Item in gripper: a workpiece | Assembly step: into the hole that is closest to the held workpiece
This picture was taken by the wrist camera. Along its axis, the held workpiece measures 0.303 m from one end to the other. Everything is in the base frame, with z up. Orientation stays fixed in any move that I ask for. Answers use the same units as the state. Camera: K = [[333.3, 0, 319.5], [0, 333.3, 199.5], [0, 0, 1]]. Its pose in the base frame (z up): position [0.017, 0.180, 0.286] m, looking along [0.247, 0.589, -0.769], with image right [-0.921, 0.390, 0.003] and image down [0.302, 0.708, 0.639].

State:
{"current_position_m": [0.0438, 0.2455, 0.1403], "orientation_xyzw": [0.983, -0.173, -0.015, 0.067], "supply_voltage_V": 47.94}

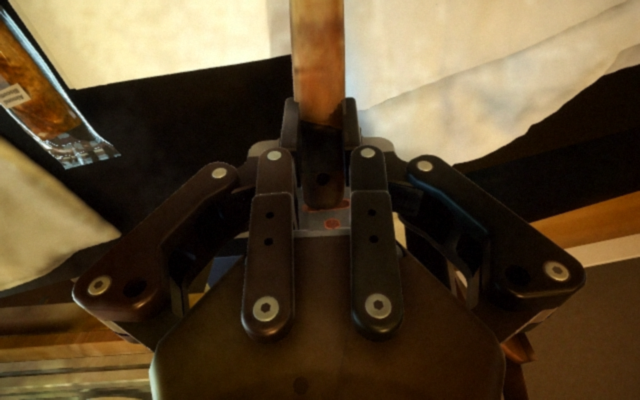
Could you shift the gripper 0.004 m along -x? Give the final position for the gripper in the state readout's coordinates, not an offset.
[0.0398, 0.2455, 0.1403]
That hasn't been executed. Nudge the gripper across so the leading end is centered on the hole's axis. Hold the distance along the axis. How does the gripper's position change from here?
[-0.0024, 0.0009, -0.0022]
